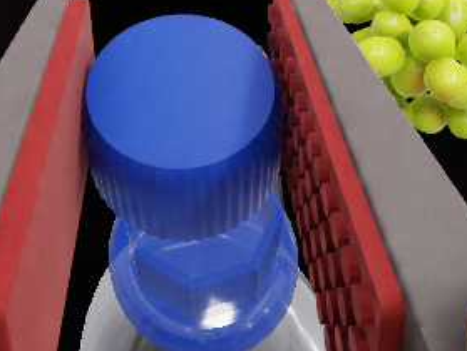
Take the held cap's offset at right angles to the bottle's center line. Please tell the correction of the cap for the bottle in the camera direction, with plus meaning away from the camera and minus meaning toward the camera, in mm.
-8 mm
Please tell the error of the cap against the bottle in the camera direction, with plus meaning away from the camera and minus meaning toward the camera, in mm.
+8 mm
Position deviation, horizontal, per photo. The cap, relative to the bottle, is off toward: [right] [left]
Left
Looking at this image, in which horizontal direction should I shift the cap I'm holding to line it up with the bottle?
To the right.
